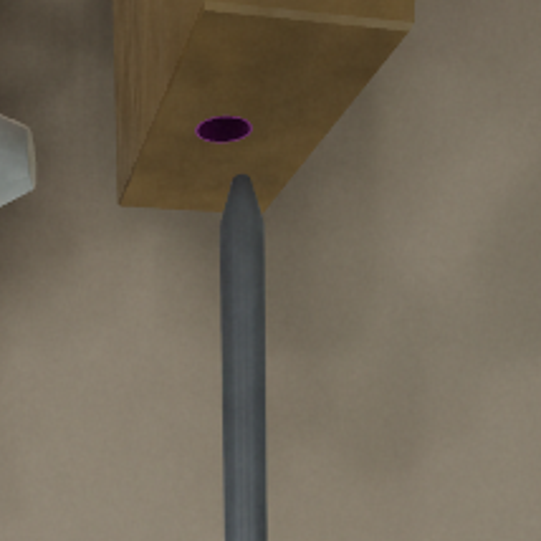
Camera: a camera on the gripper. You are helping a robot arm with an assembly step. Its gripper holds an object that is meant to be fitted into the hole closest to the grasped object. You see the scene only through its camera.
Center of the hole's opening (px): [223, 129]
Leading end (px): [241, 176]
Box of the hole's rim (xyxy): [197, 117, 249, 141]
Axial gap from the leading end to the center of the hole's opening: 0.6 cm
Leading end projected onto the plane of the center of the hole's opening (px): [241, 122]
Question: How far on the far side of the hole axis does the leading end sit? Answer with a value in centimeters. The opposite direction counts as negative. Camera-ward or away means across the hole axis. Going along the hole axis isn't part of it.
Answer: -0.2
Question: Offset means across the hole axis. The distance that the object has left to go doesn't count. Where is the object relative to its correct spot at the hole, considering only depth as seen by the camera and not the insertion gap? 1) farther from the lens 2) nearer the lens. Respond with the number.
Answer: 2
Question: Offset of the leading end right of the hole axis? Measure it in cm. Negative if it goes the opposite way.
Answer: +0.2
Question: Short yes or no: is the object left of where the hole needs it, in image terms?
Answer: No
